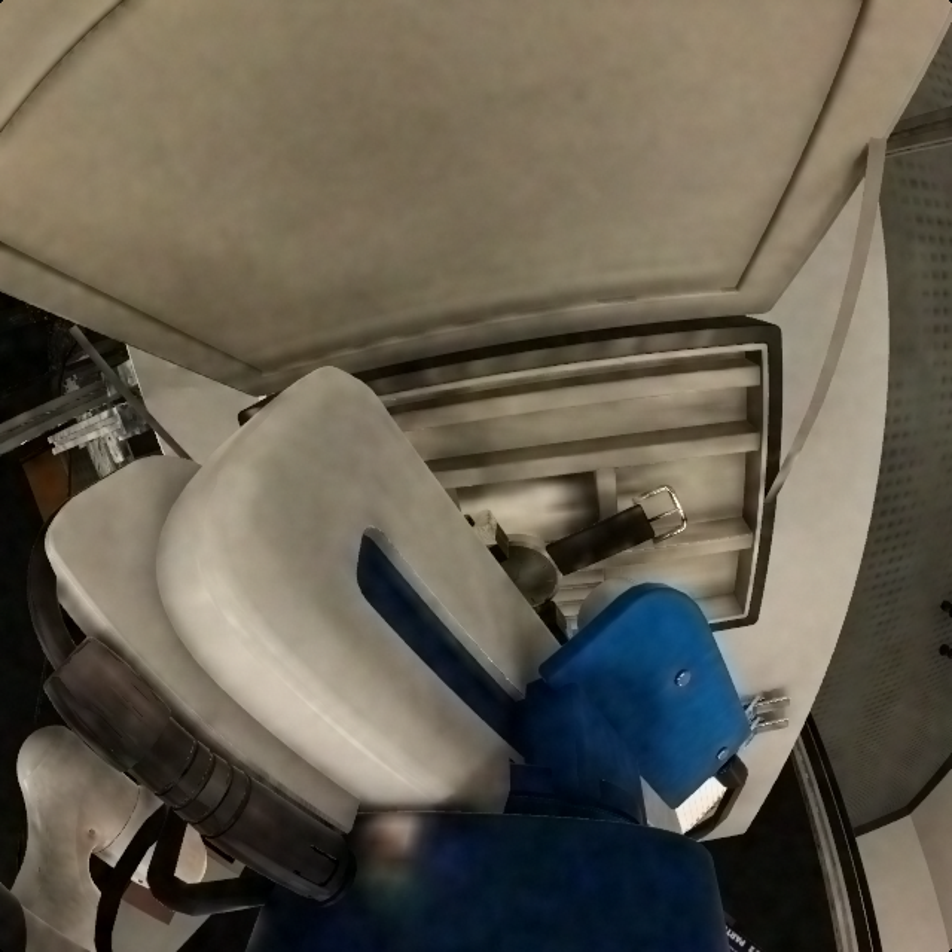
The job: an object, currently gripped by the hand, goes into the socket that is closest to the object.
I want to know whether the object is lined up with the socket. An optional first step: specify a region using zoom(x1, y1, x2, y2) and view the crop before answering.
zoom(380, 340, 680, 640)
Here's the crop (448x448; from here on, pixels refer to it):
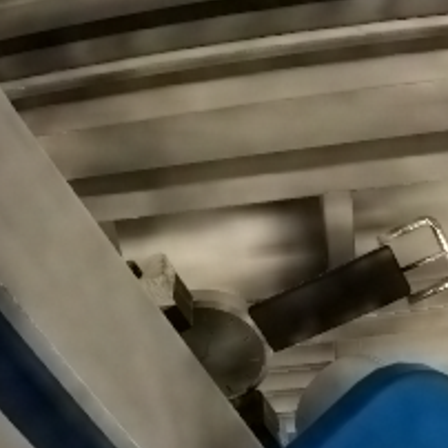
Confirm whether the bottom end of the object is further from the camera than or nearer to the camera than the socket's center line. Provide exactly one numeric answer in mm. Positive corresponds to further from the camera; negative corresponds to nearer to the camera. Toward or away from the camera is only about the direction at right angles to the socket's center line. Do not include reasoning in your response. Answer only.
2.1
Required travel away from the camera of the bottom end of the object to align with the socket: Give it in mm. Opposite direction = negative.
-2.1
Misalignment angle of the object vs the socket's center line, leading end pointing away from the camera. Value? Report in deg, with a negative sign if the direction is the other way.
-1
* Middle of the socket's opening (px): [218, 273]
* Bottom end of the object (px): [208, 338]
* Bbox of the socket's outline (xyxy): [95, 194, 333, 340]
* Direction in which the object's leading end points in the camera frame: [0.19, -0.43, 0.88]
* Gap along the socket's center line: 31.3 mm
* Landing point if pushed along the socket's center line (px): [215, 279]
